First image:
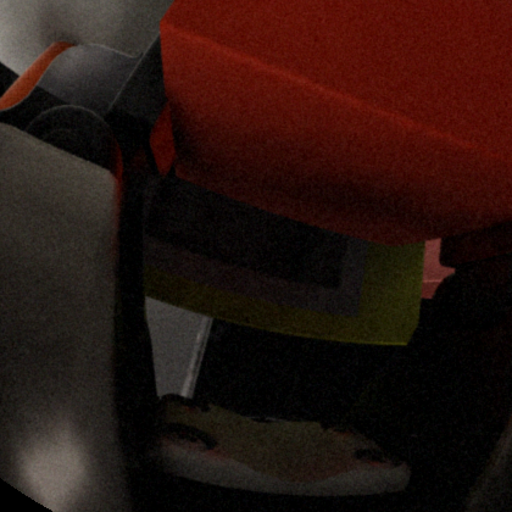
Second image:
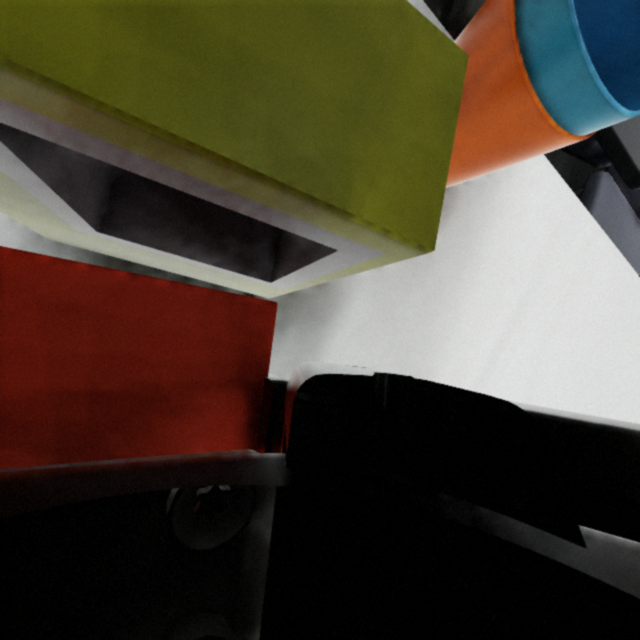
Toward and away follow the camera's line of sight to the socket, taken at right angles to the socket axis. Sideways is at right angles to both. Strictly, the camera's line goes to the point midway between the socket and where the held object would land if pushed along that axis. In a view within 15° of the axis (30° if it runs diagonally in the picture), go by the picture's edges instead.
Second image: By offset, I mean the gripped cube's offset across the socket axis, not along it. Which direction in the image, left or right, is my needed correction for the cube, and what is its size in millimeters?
Right, 6 mm
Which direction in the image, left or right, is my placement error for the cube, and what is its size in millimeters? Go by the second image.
Left, 6 mm
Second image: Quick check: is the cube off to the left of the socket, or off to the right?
It's off to the left.
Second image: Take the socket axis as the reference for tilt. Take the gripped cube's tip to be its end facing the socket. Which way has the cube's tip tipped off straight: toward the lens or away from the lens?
Away from the lens, by 6°.
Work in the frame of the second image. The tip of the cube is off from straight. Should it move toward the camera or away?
toward
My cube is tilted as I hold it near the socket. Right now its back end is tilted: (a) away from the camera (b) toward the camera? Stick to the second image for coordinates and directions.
b
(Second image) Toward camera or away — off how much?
12 mm away from the camera.
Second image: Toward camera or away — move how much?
12 mm toward the camera.
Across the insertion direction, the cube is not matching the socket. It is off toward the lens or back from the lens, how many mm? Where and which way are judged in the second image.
Back from the lens, 12 mm.
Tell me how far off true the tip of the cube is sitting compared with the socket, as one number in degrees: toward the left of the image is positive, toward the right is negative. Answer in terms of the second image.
3°
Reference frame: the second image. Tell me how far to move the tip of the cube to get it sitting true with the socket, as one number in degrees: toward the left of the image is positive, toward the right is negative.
-3°
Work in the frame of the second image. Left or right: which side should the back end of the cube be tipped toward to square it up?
Left
